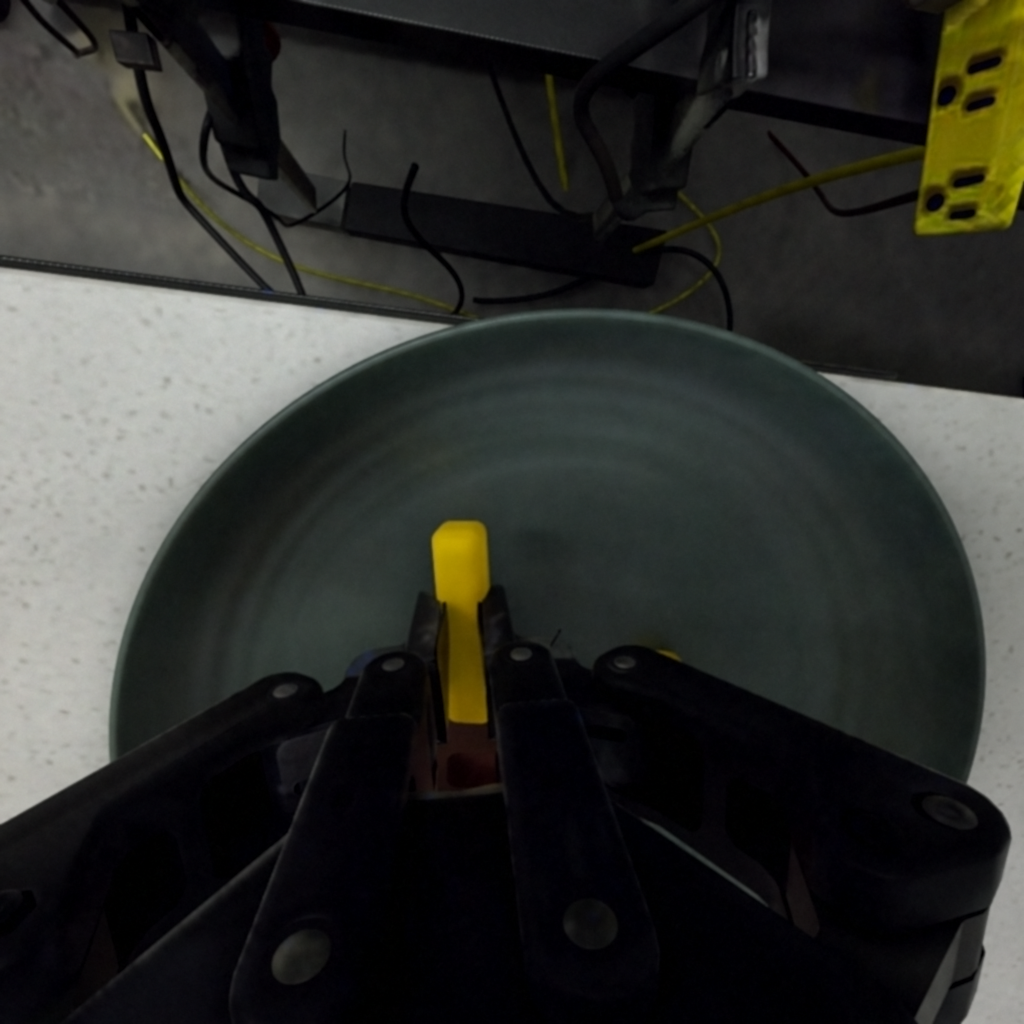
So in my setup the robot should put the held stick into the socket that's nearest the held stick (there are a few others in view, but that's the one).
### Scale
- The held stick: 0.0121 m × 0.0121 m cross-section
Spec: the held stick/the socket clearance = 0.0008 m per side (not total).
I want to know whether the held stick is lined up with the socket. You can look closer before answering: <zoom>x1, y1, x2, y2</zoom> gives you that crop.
<zoom>340, 510, 630, 800</zoom>
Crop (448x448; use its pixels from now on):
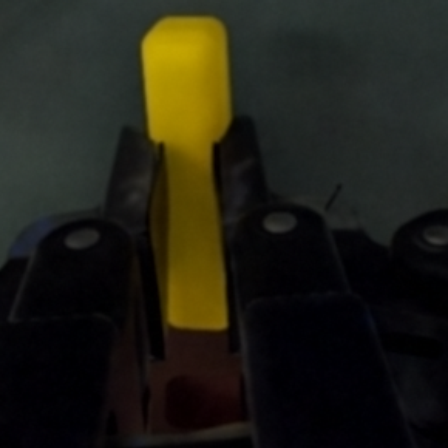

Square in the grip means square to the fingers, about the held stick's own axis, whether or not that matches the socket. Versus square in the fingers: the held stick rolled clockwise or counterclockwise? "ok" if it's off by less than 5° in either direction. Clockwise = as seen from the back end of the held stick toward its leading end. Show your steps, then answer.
Across its leading end, its midline runs from [172, 312] to [236, 316]
Square in the fingers, that would run from [171, 317] to [236, 311]
So it's rolled about 13° clockwise
So: Clockwise

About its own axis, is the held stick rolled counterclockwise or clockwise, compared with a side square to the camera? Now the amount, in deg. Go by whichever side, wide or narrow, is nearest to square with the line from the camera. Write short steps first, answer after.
Across its leading end, its midline runs from [172, 312] to [236, 316]
Square to the camera, that would run from [171, 317] to [236, 311]
So it's rolled about 15° clockwise
So: 15° clockwise

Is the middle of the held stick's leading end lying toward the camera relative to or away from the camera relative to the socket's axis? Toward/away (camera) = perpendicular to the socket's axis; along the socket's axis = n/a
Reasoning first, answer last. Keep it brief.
Leading end at [204, 314], socket at [205, 400]
Gap along the axis ≈ 13.1 mm
Pushed straight in, it lands at [201, 380]
Its miss has a component of 20.0 px away from the camera
Scale that way ≈ 3.78 px/mm
Offset = 20.0 / 3.78 = 5.3 mm
So: Away

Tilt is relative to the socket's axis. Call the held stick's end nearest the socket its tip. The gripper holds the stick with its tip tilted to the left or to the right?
The tip is tilted to the right.

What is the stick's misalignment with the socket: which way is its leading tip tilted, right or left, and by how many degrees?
Right, 6 degrees

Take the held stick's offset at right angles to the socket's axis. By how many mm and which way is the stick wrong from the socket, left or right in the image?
0.9 mm left

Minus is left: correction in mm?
0.9 mm

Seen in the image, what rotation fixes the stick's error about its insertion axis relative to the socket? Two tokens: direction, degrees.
anticlockwise 14

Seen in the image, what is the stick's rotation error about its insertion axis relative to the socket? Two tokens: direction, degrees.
clockwise 14

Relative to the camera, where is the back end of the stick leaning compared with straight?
Toward the camera
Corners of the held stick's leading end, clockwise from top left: [180, 294], [242, 297], [230, 336], [164, 333]
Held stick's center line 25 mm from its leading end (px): [195, 183]
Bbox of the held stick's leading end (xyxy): [164, 294, 242, 336]
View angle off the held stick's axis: 56°
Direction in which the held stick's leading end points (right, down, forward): [0.04, 0.96, 0.26]
